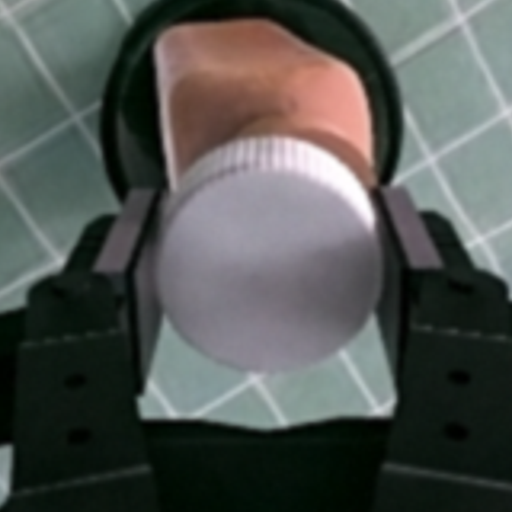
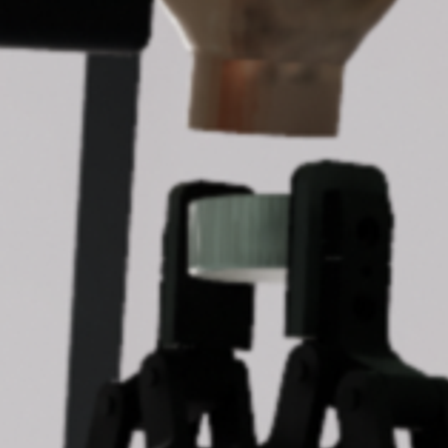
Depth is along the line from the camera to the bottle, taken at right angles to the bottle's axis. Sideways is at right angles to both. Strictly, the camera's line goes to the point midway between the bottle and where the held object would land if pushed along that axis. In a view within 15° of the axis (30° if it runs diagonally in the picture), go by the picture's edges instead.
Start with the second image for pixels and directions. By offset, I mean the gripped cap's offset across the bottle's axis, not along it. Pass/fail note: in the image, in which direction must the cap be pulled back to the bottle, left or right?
Left
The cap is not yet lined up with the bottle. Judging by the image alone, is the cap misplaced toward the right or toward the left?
Toward the right
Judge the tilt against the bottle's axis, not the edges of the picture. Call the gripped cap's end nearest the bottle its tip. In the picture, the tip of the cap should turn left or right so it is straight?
right
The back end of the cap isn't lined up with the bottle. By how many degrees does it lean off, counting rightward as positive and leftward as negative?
+3°
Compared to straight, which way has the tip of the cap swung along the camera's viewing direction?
Away from the camera
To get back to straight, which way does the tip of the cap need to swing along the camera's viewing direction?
Toward the camera
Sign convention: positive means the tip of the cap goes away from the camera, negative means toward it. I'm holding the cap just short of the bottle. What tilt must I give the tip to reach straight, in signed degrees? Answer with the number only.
-10
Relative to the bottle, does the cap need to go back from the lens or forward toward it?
Back from the lens, 8 mm.
